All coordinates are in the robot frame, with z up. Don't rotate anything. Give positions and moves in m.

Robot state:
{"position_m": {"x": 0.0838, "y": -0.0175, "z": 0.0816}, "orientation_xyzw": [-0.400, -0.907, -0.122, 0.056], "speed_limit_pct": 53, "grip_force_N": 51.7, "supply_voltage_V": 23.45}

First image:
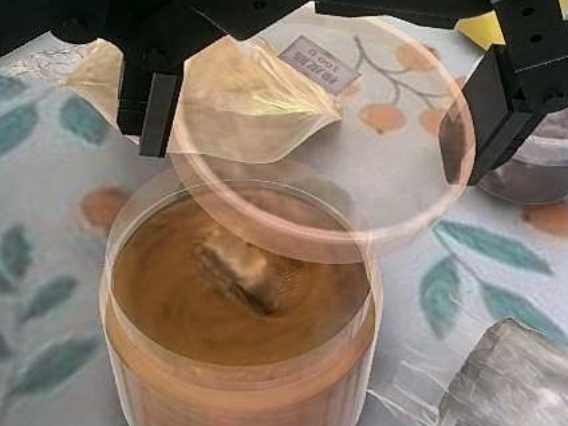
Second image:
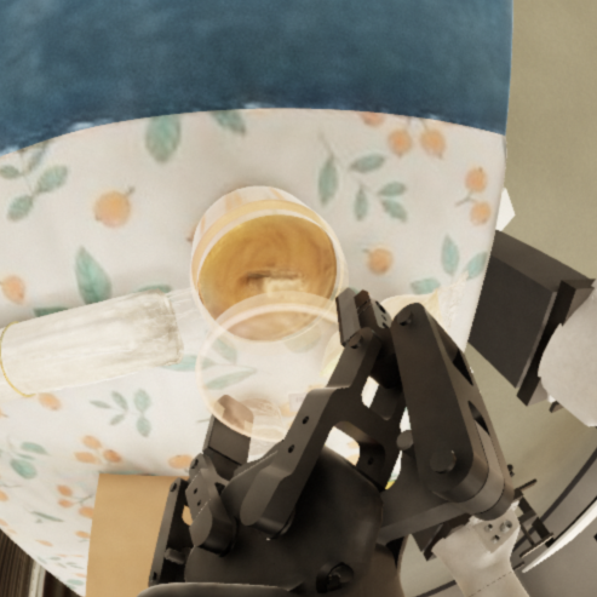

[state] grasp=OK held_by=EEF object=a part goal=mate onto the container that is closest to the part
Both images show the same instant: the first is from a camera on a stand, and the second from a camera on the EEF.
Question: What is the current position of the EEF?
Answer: {"x": 0.0838, "y": -0.0175, "z": 0.0816}
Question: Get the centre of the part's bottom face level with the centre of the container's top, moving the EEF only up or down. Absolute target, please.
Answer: {"x": 0.0838, "y": -0.0175, "z": 0.0467}
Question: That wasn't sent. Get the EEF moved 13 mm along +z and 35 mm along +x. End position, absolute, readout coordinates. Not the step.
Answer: {"x": 0.1188, "y": -0.0175, "z": 0.0946}
